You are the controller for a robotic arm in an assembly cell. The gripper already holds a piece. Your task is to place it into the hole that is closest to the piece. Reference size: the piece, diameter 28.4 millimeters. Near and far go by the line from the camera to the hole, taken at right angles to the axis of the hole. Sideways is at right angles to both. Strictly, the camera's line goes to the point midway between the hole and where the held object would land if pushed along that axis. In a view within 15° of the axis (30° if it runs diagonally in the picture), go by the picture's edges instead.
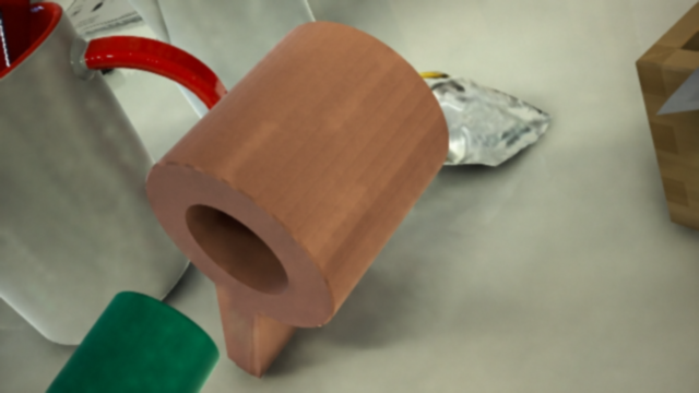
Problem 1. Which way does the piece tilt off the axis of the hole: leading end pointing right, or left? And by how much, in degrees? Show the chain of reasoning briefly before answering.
Leading end at (169, 326)
10 mm back along its center line: (144, 362)
If it were straight, that would be at (140, 359)
The difference has a component of 5.3 px right
At about 4.43 px/mm, that's 5.3 / 4.43 = 1.2 mm
Its rear end leans asin(1.2 / 10) = 7° that way, so its leading end points left
=> Left, 7°
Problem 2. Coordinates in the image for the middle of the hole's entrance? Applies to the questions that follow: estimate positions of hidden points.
(236, 251)
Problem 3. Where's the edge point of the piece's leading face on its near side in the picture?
(181, 311)
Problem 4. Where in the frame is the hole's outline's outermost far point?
(221, 268)
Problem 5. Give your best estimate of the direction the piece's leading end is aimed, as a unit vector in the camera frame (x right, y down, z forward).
[0.43, -0.74, 0.52]
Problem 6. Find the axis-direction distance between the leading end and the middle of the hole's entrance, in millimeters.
25.1 mm
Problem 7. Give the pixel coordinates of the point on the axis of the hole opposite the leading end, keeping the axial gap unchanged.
(170, 327)
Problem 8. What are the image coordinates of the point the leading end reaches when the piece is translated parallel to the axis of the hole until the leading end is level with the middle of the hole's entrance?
(234, 249)
